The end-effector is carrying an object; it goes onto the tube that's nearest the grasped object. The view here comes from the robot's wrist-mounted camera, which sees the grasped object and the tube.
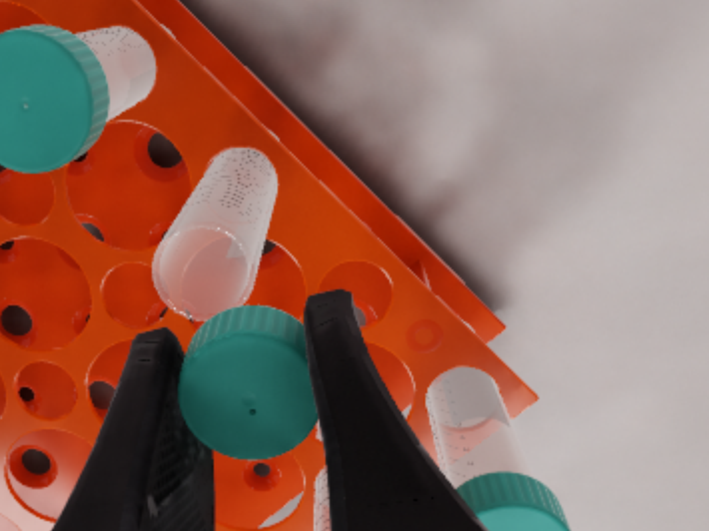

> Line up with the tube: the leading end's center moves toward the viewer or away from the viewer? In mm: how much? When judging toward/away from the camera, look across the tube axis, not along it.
Toward, 9 mm

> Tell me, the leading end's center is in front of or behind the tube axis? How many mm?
Behind, 9 mm
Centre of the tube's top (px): (203, 272)
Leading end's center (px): (253, 369)
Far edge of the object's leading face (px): (234, 427)
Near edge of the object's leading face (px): (274, 306)
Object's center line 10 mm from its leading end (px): (249, 398)
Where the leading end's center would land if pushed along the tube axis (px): (258, 346)
